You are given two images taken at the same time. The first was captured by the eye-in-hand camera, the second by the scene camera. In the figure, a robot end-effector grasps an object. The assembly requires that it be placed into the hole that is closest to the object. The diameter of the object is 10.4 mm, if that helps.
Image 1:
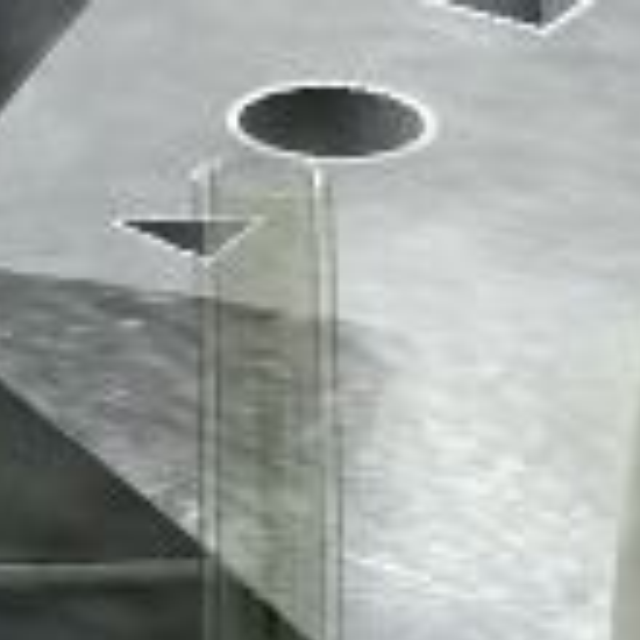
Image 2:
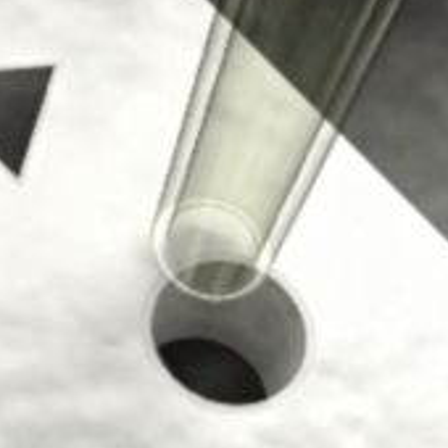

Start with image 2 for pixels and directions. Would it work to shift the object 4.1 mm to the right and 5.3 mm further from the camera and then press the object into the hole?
No. That move goes the wrong way. Move the object 4.1 mm to the right and 5.3 mm nearer to the camera. Then guide it straight in.
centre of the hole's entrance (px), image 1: (331, 123)
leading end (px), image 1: (261, 176)
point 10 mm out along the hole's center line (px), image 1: (336, 241)
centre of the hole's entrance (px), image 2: (230, 332)
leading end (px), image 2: (211, 248)
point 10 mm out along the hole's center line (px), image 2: (251, 285)
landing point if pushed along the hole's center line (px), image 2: (205, 263)
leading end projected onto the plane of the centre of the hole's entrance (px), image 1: (260, 142)

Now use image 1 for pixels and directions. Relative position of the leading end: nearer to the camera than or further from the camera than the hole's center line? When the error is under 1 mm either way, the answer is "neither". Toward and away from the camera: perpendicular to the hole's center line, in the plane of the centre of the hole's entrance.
further
